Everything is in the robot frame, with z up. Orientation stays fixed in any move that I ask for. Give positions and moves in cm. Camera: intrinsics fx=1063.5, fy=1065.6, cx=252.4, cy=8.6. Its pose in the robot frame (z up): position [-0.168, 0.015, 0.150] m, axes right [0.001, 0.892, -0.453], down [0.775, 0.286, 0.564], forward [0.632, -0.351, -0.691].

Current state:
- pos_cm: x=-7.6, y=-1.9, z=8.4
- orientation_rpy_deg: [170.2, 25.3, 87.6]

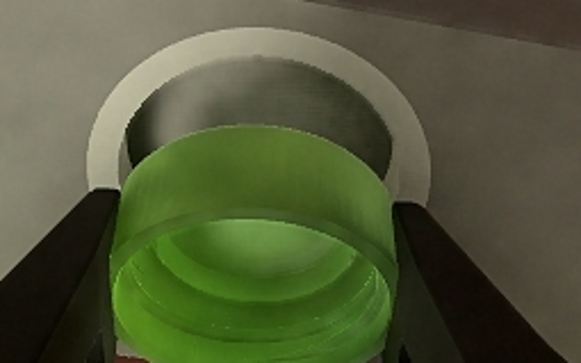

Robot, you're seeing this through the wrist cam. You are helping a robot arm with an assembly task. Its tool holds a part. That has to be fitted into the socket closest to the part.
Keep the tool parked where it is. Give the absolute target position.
x=-7.6, y=-1.9, z=8.4
